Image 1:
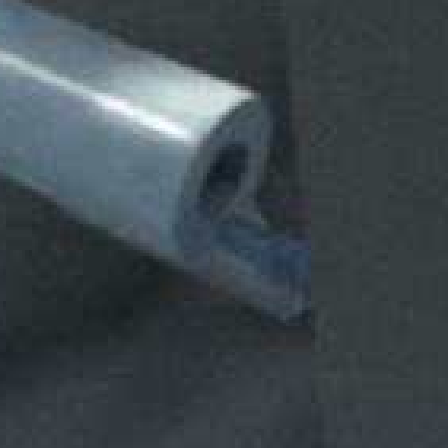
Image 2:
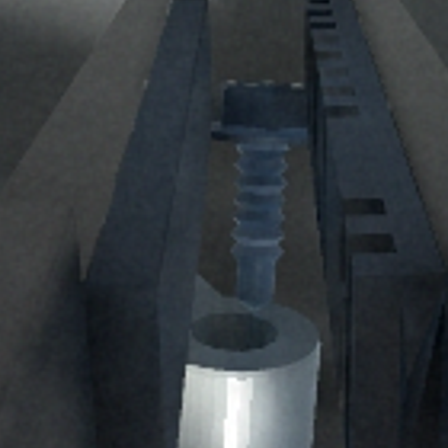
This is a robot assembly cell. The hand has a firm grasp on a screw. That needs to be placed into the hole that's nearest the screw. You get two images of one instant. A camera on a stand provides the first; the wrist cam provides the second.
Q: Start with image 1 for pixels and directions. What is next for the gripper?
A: Tilt the screw's back end 5 degrees toward the top of the picture and 7 degrees nearer to the camera, pivoting on its leading end. Move the screw 4 mm toward the top of the picture and 2 mm nearer to the camera. Then push it straight in.
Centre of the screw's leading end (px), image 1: (212, 222)
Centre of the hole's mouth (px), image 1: (223, 179)
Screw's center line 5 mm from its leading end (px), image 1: (263, 251)
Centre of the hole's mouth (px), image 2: (233, 331)
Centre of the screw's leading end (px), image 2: (253, 313)
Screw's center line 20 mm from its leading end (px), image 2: (265, 92)
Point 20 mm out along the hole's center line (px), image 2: (248, 108)
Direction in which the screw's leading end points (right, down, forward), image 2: [-0.06, 0.99, 0.13]
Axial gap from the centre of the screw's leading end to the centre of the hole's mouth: 0 mm
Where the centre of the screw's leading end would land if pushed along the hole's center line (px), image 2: (253, 314)
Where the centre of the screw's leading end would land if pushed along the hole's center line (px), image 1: (212, 222)
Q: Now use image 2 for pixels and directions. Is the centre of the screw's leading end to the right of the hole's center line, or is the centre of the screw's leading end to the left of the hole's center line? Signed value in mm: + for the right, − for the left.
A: 2
